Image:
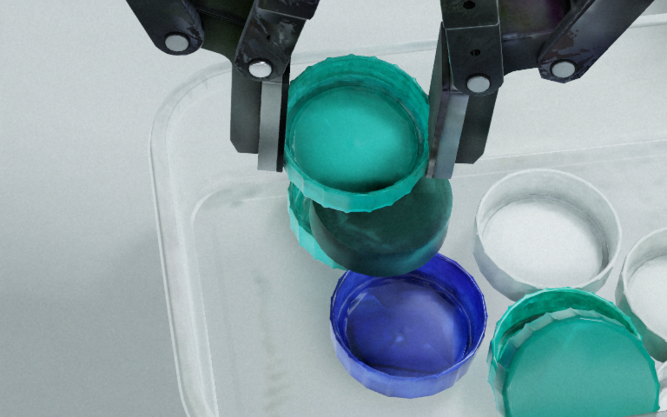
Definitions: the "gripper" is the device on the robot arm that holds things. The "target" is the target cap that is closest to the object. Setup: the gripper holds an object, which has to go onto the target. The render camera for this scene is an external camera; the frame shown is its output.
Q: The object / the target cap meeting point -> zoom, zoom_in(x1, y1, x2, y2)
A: zoom_in(150, 0, 470, 320)
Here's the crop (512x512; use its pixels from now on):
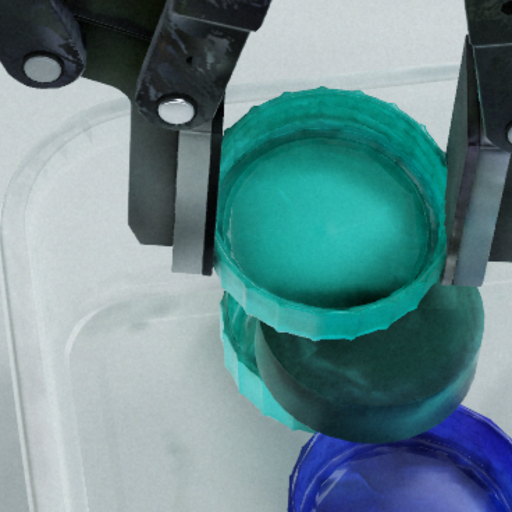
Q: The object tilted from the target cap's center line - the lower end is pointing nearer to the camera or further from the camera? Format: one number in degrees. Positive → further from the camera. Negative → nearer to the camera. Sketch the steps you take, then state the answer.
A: If it were straight, the object would be seen about 37° from end-on
It's seen about 27° from end-on
Its rear end leans 37 - 27 = 10° nearer to the camera, so its lower end points further from the camera
Answer: 10
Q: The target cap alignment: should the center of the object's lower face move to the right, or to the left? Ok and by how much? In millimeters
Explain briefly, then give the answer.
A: Lower end at (324, 232), target cap at (371, 310)
Gap along the axis ≈ 13.3 mm
Pushed straight on, it lands at (319, 279)
Its miss has a component of 55.4 px to the left
Scale that way ≈ 6.04 px/mm
Offset = 55.4 / 6.04 = 9.2 mm
Answer: right, 9.2 mm
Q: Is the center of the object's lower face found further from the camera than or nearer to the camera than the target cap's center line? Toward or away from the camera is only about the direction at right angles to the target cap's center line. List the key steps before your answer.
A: Lower end at (324, 232), target cap at (371, 310)
Gap along the axis ≈ 13.3 mm
Pushed straight on, it lands at (319, 279)
Its miss has a component of 24.2 px further from the camera
Scale that way ≈ 4.92 px/mm
Offset = 24.2 / 4.92 = 4.9 mm
Answer: further
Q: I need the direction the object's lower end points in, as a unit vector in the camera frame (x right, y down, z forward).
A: [-0.06, 0.41, 0.91]
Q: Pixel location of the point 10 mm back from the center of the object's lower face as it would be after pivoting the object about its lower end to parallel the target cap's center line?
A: (329, 194)
